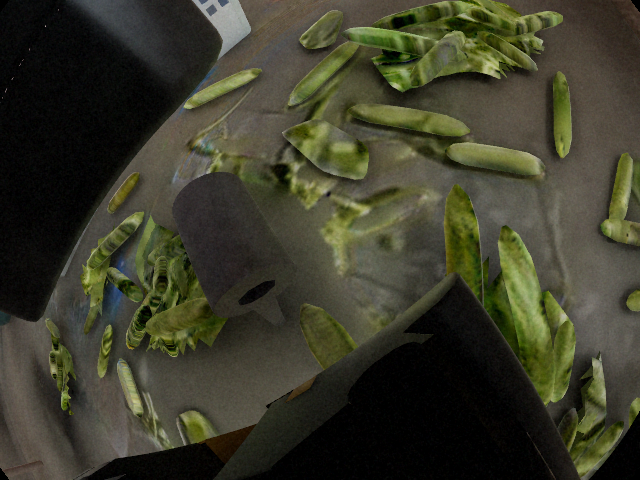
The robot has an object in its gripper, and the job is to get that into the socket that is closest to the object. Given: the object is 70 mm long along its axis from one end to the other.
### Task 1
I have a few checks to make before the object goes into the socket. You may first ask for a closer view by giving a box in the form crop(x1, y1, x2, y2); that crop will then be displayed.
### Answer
crop(230, 250, 380, 400)
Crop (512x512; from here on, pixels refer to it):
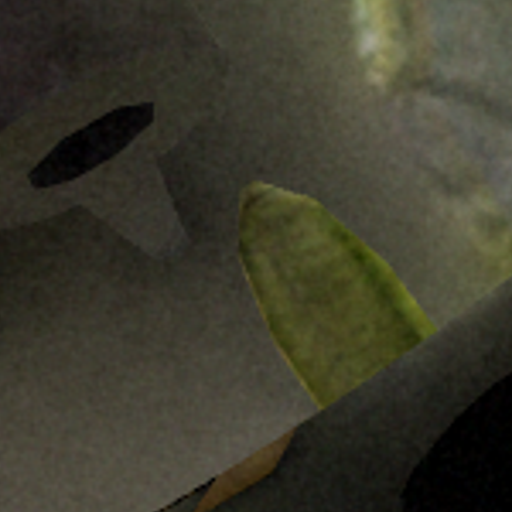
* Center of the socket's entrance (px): (92, 147)
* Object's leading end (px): (247, 186)
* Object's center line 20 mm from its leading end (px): (365, 355)
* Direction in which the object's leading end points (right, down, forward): [-0.57, -0.75, 0.34]
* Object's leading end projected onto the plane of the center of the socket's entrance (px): (197, 108)

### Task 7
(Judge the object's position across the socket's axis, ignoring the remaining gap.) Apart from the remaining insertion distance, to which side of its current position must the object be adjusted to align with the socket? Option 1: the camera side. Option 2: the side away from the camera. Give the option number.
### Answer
1

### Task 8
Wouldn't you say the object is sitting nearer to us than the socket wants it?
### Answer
No

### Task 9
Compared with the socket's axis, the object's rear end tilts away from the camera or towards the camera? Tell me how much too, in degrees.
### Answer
Away, 1 deg

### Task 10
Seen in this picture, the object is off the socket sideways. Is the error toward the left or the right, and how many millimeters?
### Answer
Toward the right, 10.7 mm

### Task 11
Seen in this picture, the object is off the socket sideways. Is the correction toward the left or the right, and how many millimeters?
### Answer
Toward the left, 10.7 mm
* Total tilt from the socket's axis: 2 deg
